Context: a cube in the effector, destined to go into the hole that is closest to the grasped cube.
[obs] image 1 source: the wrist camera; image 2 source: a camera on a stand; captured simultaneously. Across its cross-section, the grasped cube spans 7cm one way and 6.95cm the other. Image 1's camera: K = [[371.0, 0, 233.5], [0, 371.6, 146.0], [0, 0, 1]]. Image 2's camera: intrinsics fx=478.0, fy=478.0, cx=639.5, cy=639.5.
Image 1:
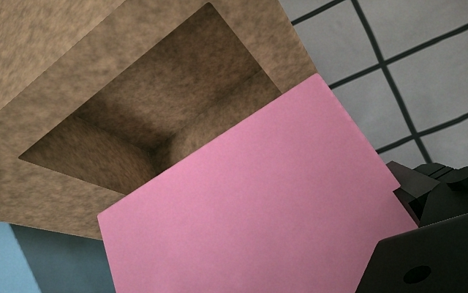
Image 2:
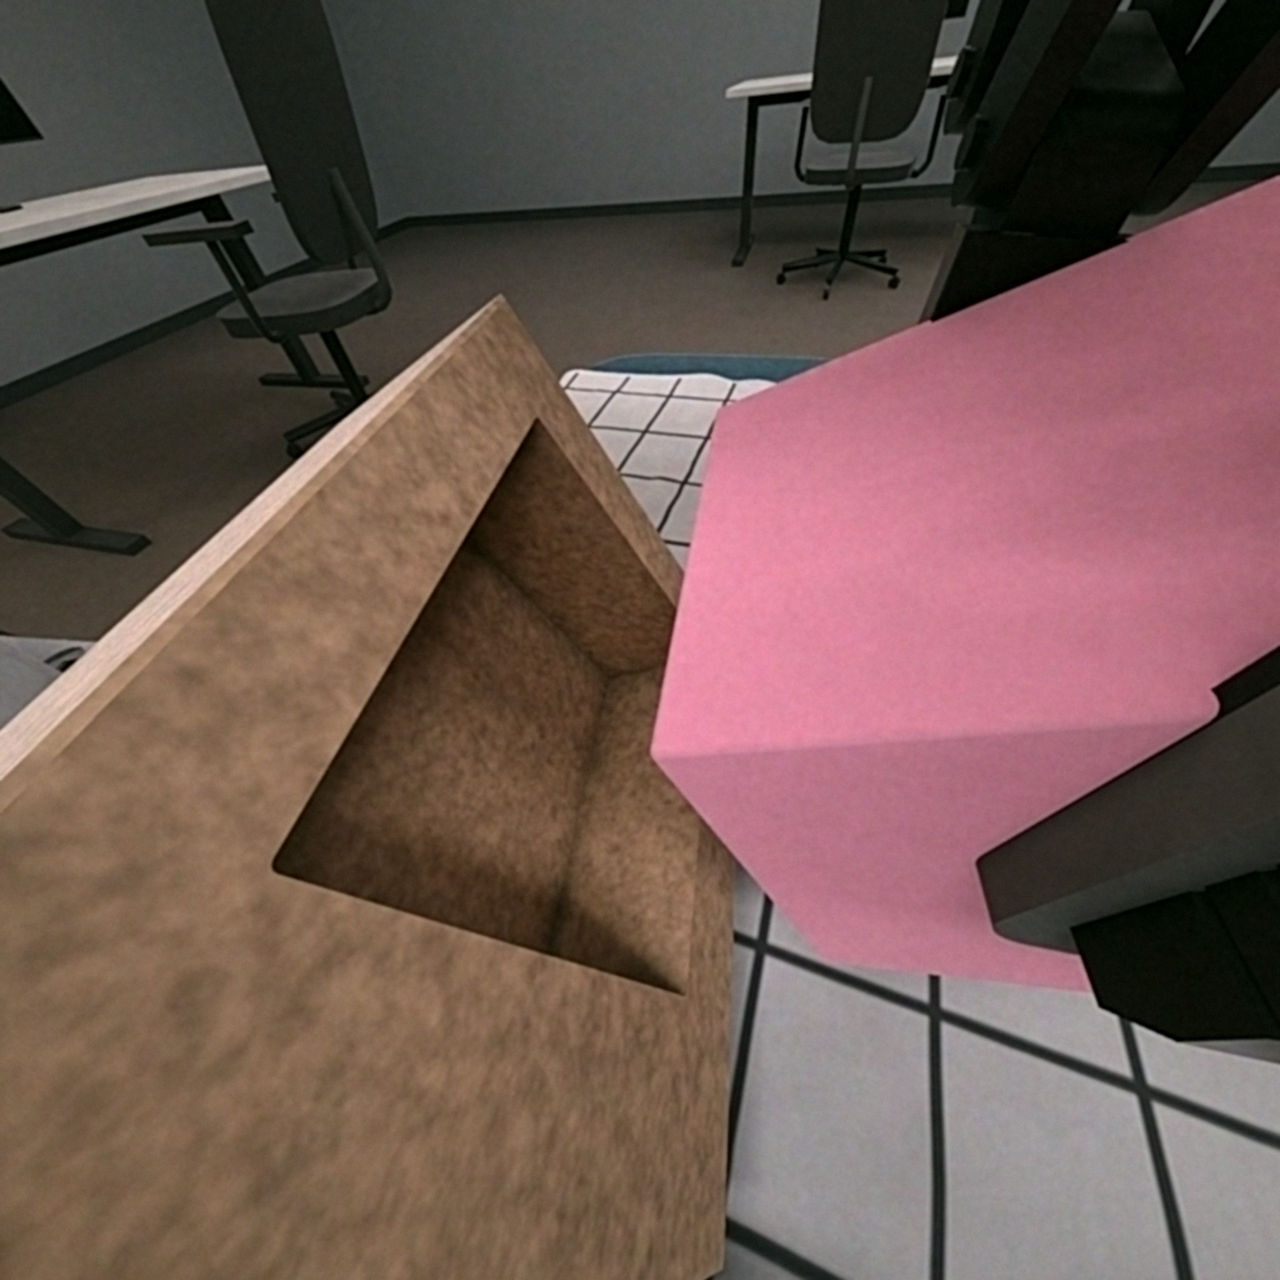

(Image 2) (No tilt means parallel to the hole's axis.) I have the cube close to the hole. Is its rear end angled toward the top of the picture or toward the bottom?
Bottom
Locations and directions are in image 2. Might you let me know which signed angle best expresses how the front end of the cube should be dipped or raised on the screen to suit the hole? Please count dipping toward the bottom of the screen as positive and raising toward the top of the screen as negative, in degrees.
+2°
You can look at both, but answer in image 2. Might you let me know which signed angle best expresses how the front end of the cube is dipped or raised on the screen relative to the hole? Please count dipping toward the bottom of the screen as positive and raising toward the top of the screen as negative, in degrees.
-2°
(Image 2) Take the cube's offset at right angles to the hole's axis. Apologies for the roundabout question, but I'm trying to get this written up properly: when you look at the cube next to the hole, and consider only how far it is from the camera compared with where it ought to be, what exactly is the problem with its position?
It's too far from the camera
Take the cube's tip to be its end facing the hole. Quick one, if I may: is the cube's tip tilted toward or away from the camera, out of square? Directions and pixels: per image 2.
Toward
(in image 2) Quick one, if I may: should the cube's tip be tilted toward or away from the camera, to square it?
Away
